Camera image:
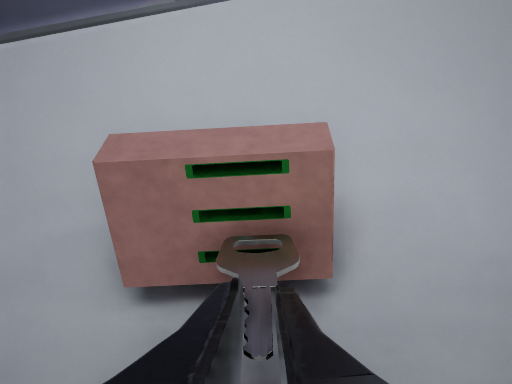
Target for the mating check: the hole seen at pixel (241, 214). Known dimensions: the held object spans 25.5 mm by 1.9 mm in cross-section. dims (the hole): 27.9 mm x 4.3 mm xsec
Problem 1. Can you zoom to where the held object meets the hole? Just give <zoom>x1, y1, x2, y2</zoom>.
<zoom>110, 140, 340, 370</zoom>
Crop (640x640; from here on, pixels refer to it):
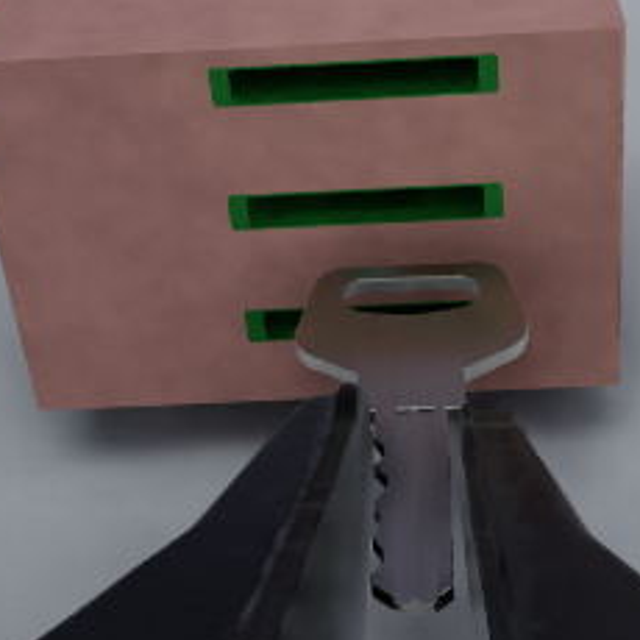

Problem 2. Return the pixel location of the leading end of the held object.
(410, 270)

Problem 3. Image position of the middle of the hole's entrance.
(365, 206)

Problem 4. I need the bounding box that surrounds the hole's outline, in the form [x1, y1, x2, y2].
[245, 185, 484, 227]

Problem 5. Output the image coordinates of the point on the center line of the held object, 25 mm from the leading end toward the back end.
(410, 413)

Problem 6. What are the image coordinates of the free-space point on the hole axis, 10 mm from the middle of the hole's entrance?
(362, 255)

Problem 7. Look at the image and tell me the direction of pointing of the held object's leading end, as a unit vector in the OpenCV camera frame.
[0.00, -0.50, 0.86]

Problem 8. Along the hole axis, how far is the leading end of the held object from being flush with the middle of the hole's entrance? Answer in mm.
5.0 mm

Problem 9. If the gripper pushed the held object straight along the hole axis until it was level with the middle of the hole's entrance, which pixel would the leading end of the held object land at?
(411, 246)

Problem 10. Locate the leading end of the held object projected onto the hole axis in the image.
(364, 230)

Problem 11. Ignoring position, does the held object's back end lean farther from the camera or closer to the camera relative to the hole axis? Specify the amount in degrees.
0°

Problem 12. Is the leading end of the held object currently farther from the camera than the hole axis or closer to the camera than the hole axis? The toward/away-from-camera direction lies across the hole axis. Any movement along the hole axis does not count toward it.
Farther

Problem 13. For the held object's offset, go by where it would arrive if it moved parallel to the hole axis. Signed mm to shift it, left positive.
5.5 mm

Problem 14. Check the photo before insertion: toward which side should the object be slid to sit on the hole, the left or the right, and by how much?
The left, 5.5 mm

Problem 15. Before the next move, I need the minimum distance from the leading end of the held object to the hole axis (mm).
7.7
